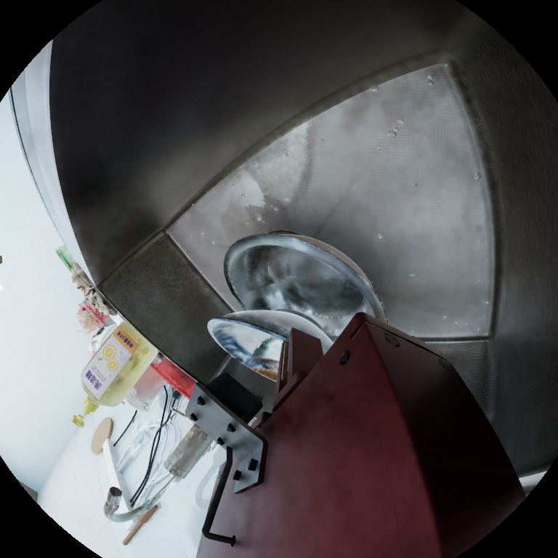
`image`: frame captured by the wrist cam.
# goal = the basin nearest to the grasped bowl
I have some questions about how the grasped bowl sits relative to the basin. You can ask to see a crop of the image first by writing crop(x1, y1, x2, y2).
crop(150, 100, 480, 430)
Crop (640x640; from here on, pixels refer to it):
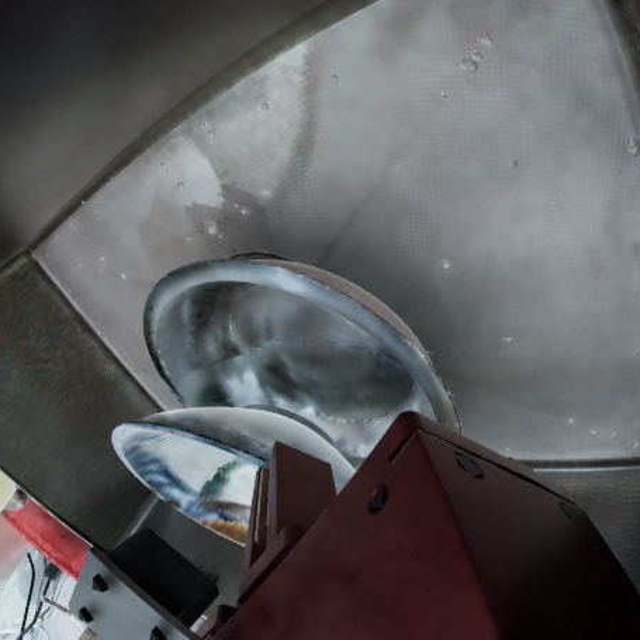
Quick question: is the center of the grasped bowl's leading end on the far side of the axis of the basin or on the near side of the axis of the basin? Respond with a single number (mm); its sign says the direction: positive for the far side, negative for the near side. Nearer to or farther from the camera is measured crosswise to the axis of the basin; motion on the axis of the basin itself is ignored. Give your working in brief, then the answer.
Leading end at (285, 438), basin at (285, 409)
Gap along the axis ≈ 23.1 mm
Pushed straight in, it lands at (302, 409)
Its miss has a component of 8.6 px to the near side
Scale that way ≈ 0.8 px/mm
Offset = 8.6 / 0.8 = 10.7 mm
So: -10.7
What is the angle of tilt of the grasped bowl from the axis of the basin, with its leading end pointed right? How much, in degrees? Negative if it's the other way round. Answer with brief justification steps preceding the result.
Leading end at (285, 438)
50 mm back along its center line: (250, 513)
If it were straight, that would be at (244, 509)
The difference has a component of 7.4 px right
At about 1.84 px/mm, that's 7.4 / 1.84 = 4.0 mm
Its tail end leans asin(4.0 / 50) = 5° that way, so its leading end points left
So: -5
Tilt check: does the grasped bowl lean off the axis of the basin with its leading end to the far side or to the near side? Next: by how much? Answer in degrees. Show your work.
If it were straight, the grasped bowl would be seen about 64° from end-on
It's seen about 65° from end-on
Its tail end leans 65 - 64 = 1° to the far side, so its leading end points to the near side
So: 1° to the near side
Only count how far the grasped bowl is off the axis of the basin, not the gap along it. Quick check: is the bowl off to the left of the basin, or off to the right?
It's off to the right.
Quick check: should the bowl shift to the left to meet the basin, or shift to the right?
It should shift to the left.
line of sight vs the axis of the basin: 60°
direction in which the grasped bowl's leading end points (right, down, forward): [0.41, -0.72, 0.56]
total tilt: 5°
